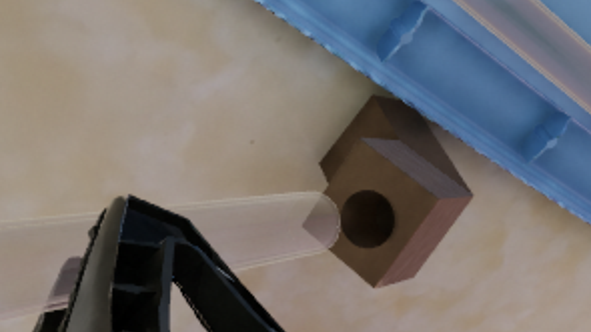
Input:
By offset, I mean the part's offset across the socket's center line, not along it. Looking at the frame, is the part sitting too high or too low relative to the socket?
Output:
Too high

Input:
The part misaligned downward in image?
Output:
No

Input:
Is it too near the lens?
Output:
No

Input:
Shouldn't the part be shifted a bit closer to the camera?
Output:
Yes
